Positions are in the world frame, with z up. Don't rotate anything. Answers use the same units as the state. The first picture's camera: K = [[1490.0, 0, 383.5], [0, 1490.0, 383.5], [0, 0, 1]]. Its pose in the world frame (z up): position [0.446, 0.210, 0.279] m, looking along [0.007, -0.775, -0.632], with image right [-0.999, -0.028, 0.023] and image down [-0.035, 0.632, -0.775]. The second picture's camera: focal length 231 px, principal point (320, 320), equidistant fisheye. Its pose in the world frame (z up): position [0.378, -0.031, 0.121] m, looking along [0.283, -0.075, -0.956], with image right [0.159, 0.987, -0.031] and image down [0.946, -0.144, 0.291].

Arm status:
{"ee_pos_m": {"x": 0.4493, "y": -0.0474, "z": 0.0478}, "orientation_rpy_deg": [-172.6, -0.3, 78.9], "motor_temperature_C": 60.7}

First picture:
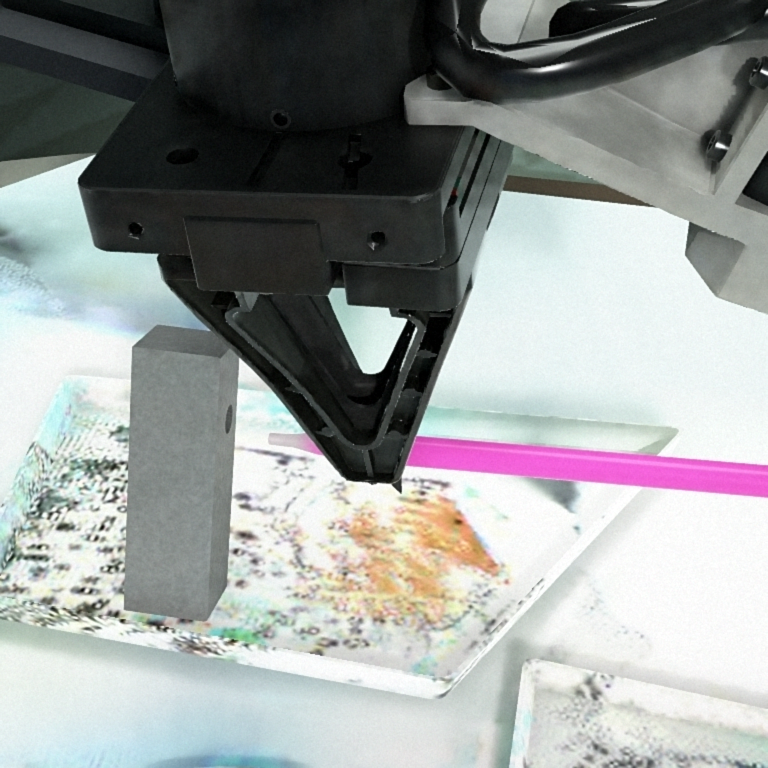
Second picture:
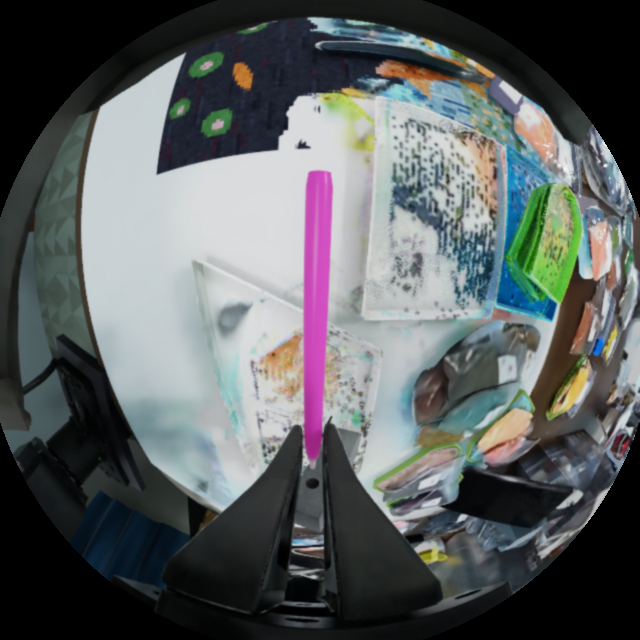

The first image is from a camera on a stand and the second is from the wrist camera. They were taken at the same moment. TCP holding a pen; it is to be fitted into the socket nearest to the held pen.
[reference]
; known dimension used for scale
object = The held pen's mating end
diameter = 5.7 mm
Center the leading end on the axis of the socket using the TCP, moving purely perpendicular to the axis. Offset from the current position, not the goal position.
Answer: {"x": 0.0000, "y": -0.0002, "z": 0.0043}

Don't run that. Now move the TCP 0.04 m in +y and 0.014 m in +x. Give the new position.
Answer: {"x": 0.4633, "y": -0.0074, "z": 0.0478}
